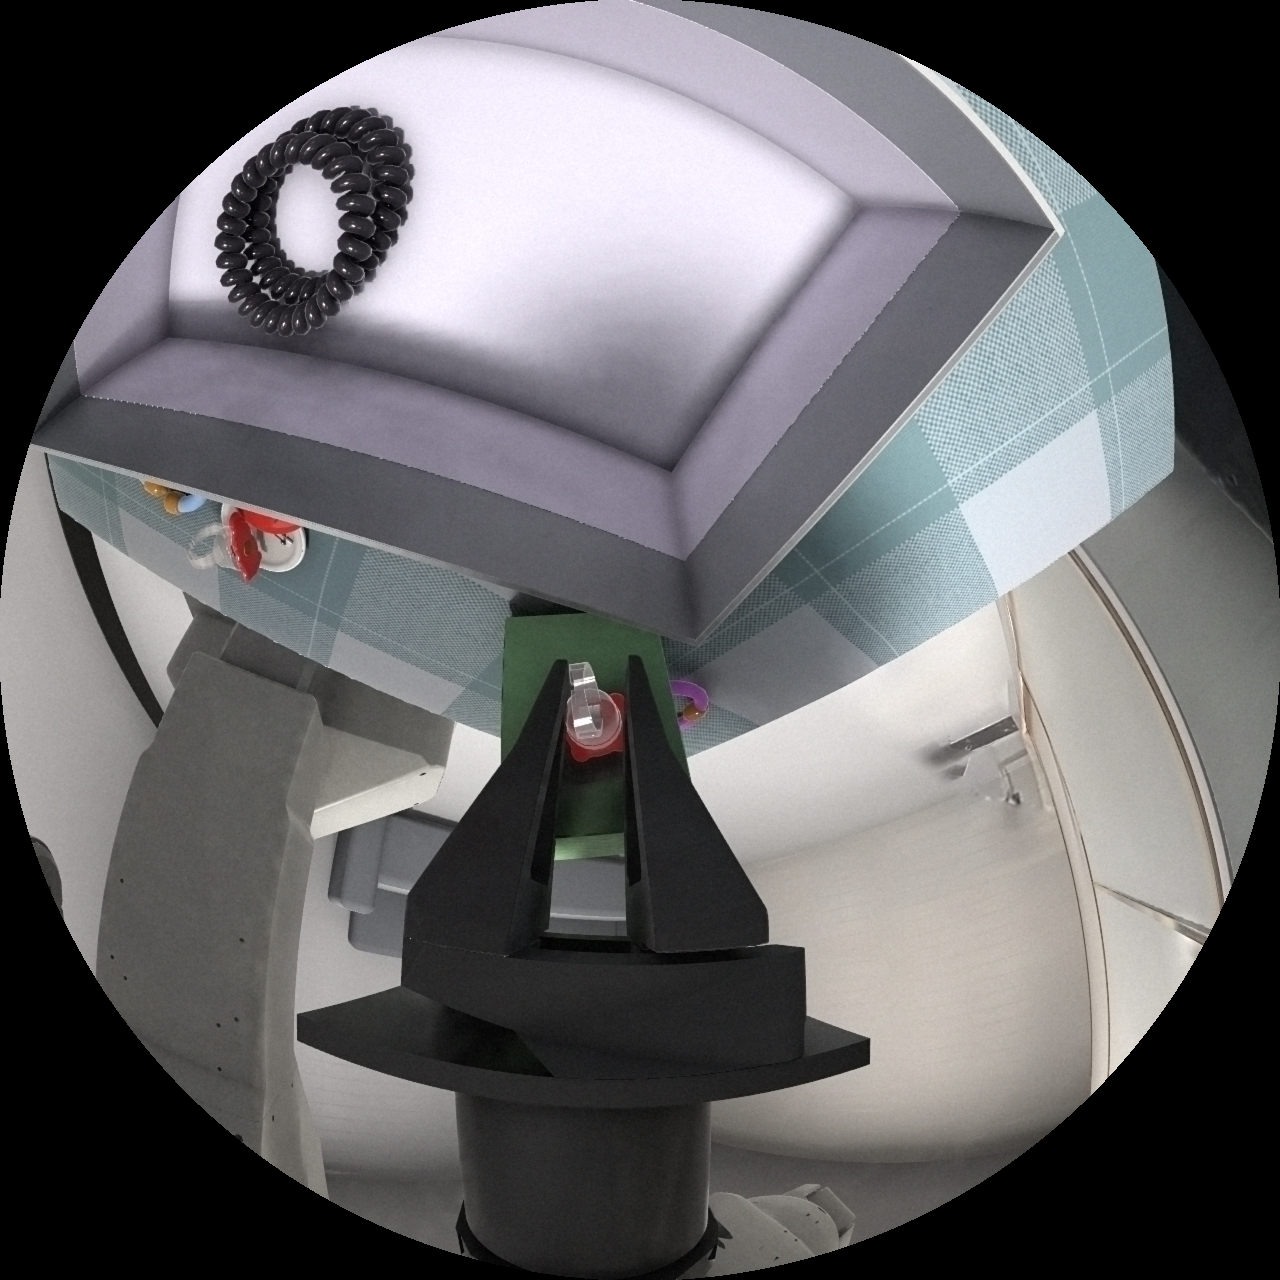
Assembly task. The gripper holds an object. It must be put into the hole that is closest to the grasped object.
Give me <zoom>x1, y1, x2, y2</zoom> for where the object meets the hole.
<zoom>500, 620, 720, 840</zoom>
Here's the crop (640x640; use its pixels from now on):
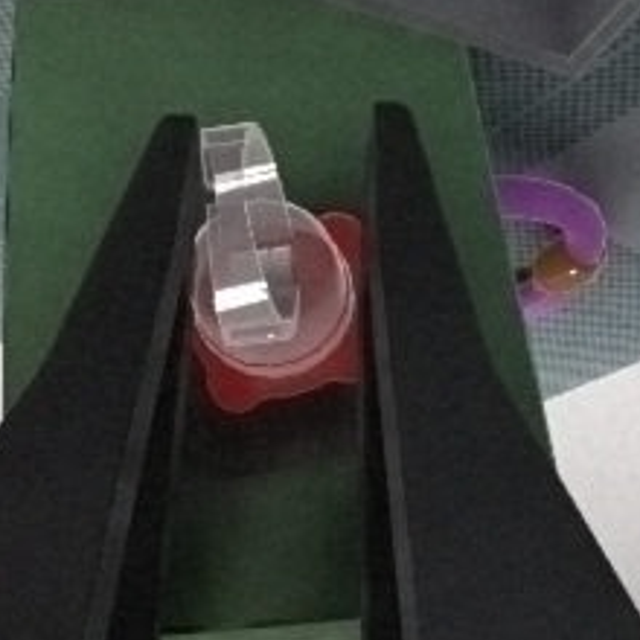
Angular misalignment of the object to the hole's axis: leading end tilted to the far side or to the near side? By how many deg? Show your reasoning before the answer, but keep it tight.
Leading end at x=280, y=310
30 mm back along its center line: x=230, y=199
If it were straight, that would be at x=285, y=153
The difference has a component of 43.5 px to the near side
At about 9.67 px/mm, that's 43.5 / 9.67 = 4.5 mm
Its tail end leans asin(4.5 / 30) = 9° that way, so its leading end points to the far side
Final answer: Far side, 9°
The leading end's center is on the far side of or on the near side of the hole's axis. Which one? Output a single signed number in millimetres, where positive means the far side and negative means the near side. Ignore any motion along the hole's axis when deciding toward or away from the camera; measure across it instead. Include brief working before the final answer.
Leading end at x=280, y=310, hole at x=284, y=329
Gap along the axis ≈ 4.2 mm
Pushed straight in, it lands at x=280, y=327
Its miss has a component of 1.7 px to the far side
Scale that way ≈ 8.11 px/mm
Offset = 1.7 / 8.11 = 0.2 mm
Final answer: 0.2
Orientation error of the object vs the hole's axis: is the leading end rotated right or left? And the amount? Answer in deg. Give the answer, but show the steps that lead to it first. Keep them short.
Leading end at x=280, y=310
30 mm back along its center line: x=230, y=199
If it were straight, that would be at x=285, y=153
The difference has a component of 53.1 px left
At about 11.51 px/mm, that's 53.1 / 11.51 = 4.6 mm
Its tail end leans asin(4.6 / 30) = 9° that way, so its leading end points right
Final answer: Right, 9°
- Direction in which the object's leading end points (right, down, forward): [0.06, 0.49, 0.87]
